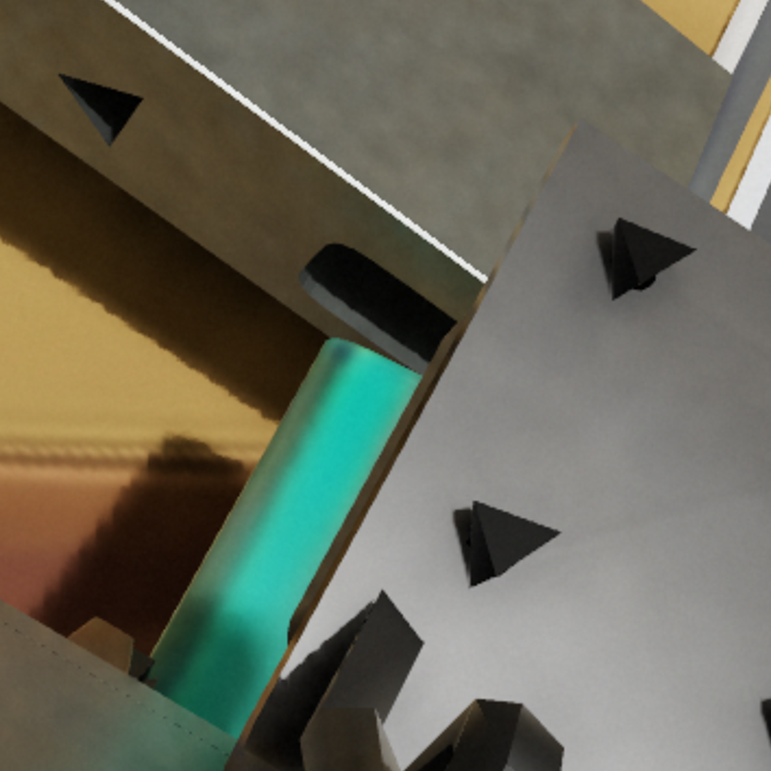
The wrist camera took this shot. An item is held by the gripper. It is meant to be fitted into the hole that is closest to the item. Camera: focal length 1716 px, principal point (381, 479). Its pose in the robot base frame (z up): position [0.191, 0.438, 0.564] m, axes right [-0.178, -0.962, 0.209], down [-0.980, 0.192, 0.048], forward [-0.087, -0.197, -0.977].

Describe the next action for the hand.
Twist the item 14 degrees clockwise, as seen from its back end. Move the item 5.7 mm left and 1.7 mm away from the camera. Then slide it straight in.
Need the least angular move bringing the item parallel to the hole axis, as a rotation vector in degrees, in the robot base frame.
[0, -1, 1]
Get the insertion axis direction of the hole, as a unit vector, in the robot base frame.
[0.62, -0.60, -0.50]
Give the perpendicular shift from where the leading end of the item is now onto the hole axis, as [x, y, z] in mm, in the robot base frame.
[2.6, 4.8, -2.5]
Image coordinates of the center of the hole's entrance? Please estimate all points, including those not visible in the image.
(394, 317)
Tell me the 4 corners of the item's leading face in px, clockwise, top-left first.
(339, 320), (514, 411), (483, 460), (316, 373)
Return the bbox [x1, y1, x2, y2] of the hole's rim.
[298, 244, 490, 386]
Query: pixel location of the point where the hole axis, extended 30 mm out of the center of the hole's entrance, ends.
(291, 516)
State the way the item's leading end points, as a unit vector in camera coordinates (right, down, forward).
[0.37, -0.74, 0.56]
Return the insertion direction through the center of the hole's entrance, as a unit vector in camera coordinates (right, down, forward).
[0.37, -0.75, 0.55]
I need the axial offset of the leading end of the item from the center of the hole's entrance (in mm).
9.6
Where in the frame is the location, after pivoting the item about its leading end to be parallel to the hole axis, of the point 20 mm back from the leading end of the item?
(345, 529)
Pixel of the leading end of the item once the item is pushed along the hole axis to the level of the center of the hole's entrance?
(442, 331)
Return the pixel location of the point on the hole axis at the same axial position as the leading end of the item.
(363, 377)
